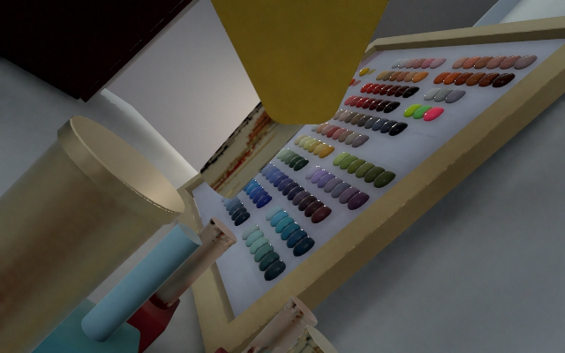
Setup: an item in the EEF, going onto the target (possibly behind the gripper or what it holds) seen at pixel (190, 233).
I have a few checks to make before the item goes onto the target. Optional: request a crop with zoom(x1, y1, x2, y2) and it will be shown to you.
zoom(100, 80, 290, 270)
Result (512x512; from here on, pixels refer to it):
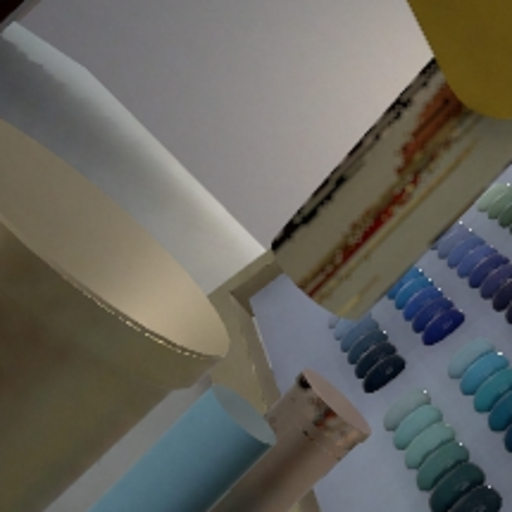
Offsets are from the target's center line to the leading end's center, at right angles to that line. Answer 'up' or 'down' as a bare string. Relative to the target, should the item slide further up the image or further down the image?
down
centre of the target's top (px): [244, 414]
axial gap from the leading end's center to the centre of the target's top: 0.0164 m
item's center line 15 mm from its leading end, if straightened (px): [420, 177]
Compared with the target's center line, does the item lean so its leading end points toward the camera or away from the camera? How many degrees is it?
away, 14°
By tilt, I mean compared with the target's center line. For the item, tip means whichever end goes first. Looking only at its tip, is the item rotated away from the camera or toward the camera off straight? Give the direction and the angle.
Away from the camera, 14°
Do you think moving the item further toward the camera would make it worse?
Yes
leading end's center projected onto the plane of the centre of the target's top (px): [207, 389]
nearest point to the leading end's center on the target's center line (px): [352, 306]
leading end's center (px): [319, 277]
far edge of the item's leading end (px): [333, 264]
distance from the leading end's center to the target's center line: 0.0056 m
